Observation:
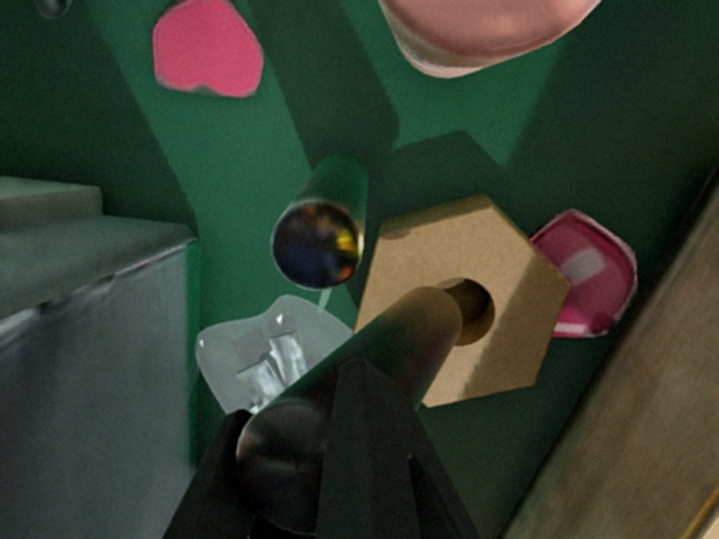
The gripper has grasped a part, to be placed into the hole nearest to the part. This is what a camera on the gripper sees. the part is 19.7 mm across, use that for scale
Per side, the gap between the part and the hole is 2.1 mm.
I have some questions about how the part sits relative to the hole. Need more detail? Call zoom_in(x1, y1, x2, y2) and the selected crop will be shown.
zoom_in(320, 150, 650, 480)
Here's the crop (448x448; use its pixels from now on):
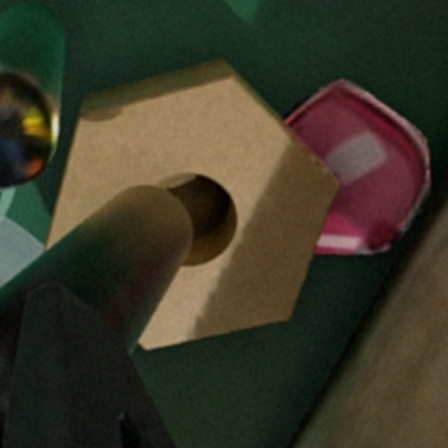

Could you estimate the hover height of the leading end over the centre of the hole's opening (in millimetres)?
26.8 mm

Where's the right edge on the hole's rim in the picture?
[237, 216]

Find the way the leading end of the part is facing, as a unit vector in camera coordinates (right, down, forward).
[0.29, -0.14, 0.95]

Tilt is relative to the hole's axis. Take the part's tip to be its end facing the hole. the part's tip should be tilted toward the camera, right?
yes

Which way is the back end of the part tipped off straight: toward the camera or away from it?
The back end is tipped toward the camera.

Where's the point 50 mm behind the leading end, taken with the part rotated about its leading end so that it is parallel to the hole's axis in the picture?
[148, 346]

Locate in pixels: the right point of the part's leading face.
[193, 228]

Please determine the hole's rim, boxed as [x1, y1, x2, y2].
[137, 173, 237, 266]

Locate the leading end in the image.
[146, 230]

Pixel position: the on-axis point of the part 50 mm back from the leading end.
[86, 300]

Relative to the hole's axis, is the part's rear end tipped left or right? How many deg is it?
Left, 10°

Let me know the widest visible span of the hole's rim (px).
101 px

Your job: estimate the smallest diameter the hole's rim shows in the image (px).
93 px

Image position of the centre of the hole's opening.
[186, 220]

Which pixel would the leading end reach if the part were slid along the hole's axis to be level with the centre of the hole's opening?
[145, 190]

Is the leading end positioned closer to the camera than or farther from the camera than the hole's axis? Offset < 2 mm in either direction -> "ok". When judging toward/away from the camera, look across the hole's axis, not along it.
Closer

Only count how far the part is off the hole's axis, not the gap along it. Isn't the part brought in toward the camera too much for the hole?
Yes
